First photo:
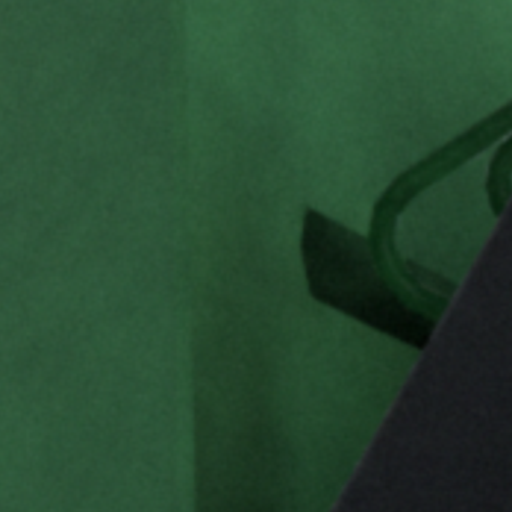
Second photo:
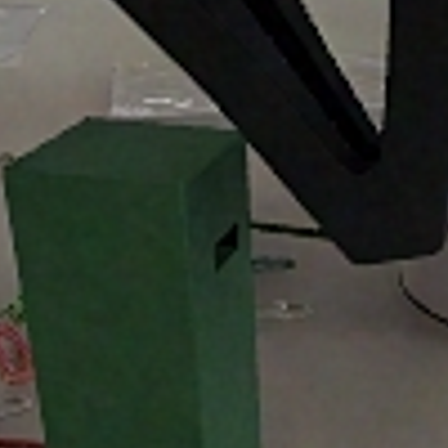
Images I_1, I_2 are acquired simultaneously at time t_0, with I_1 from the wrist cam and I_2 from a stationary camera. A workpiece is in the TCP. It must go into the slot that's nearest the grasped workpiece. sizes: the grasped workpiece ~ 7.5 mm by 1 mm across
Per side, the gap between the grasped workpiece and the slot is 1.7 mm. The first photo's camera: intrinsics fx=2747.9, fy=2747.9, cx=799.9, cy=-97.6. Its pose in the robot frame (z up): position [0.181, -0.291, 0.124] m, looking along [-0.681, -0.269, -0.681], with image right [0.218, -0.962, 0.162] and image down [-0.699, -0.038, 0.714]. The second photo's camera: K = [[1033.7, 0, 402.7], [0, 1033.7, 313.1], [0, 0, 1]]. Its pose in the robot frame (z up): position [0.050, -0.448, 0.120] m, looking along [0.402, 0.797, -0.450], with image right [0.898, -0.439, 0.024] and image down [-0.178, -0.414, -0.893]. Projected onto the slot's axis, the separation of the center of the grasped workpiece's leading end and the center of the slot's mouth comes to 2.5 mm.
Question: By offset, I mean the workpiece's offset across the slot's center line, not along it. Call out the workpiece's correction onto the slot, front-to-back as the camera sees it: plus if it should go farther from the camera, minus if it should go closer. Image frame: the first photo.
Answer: +4.0 mm
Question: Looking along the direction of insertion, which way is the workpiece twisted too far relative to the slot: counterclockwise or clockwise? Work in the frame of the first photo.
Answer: clockwise
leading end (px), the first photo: [391, 290]
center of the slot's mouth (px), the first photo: [401, 297]
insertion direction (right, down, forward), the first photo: [-0.76, 0.53, 0.38]
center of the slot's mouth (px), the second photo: [227, 246]
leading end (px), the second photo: [248, 225]
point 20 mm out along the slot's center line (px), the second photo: [353, 260]
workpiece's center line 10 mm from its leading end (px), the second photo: [310, 233]
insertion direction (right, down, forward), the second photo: [-0.98, -0.11, 0.17]
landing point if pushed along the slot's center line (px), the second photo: [233, 223]
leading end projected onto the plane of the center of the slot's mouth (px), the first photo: [346, 320]
